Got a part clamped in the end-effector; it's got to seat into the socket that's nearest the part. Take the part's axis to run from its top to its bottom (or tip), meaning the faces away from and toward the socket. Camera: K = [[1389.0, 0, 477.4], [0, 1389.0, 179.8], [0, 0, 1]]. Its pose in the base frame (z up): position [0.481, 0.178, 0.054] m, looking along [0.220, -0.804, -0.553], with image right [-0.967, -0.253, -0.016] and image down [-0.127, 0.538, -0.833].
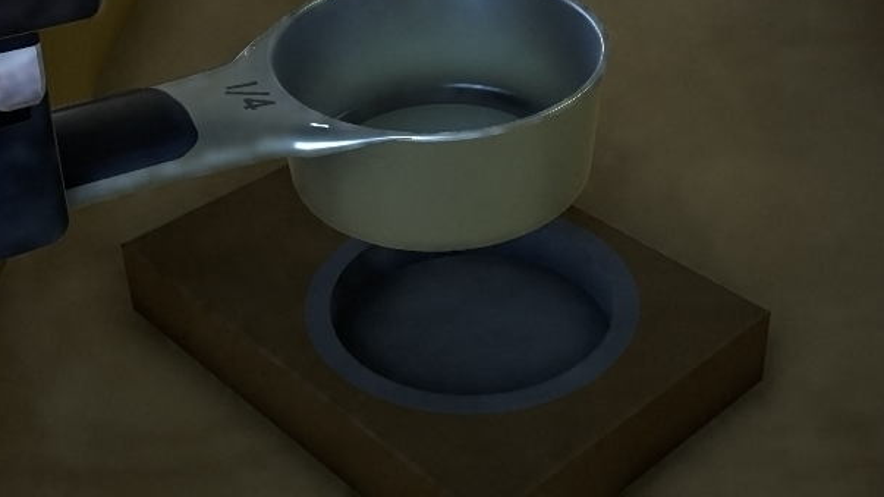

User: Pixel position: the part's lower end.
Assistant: (441, 168)

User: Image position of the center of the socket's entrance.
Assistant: (472, 298)

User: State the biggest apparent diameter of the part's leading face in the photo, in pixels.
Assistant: 295 px

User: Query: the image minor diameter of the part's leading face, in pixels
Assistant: 162 px

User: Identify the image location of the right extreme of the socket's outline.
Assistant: (613, 294)

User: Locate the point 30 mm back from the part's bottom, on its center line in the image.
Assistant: (435, 20)

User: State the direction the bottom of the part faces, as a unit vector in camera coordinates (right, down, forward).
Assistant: [0.02, 0.83, 0.56]

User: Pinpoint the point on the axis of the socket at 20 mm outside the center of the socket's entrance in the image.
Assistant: (470, 216)

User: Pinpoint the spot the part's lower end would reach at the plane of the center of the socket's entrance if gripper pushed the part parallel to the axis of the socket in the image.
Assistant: (447, 323)

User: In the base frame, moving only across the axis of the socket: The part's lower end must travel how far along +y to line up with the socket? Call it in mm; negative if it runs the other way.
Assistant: -9

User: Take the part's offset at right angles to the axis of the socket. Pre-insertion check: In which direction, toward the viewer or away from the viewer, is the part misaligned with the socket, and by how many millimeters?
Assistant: Toward the viewer, 7 mm

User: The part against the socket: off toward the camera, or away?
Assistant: toward the camera

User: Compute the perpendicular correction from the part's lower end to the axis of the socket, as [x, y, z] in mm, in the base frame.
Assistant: [-2.7, -8.6, 0.0]

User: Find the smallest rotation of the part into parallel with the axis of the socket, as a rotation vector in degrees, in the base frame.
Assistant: [0, 0, 0]
